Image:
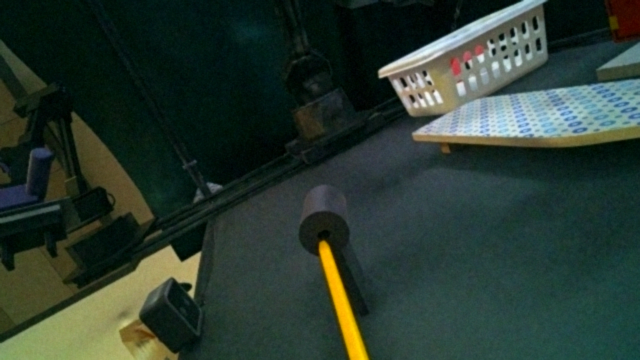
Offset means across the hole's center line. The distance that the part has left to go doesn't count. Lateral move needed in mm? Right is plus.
0.9 mm
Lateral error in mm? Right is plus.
-0.9 mm
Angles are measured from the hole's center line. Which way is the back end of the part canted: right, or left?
It's canted right.
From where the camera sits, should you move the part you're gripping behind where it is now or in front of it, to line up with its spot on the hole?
In front
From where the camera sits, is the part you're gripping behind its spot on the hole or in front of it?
Behind
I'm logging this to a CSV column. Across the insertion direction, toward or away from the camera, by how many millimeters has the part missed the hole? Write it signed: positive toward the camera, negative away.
-4.3
